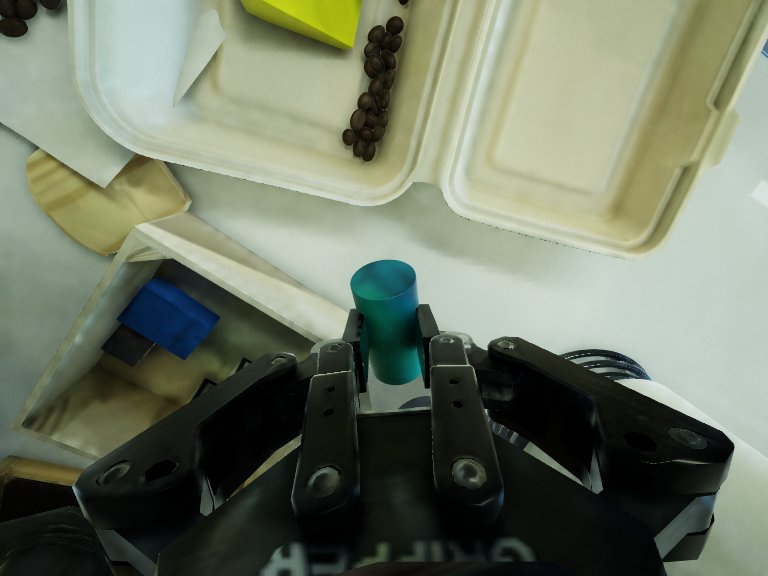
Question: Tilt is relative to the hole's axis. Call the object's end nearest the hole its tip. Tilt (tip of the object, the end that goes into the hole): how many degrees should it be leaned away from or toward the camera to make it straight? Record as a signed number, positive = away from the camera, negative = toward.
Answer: -20°

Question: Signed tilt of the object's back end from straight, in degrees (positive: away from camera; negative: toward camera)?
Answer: -20°

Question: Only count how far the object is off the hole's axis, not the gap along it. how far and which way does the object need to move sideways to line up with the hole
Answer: 5.1 mm left

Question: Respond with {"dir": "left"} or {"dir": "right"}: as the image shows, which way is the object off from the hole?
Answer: {"dir": "right"}

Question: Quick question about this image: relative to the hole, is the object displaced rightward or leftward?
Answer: It's displaced rightward.

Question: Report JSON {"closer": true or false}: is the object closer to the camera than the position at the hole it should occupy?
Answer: {"closer": false}

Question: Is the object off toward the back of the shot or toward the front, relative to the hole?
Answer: Toward the back

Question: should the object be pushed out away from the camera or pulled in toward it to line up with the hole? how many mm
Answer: pulled in toward the camera, 4.0 mm

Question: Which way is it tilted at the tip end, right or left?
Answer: left
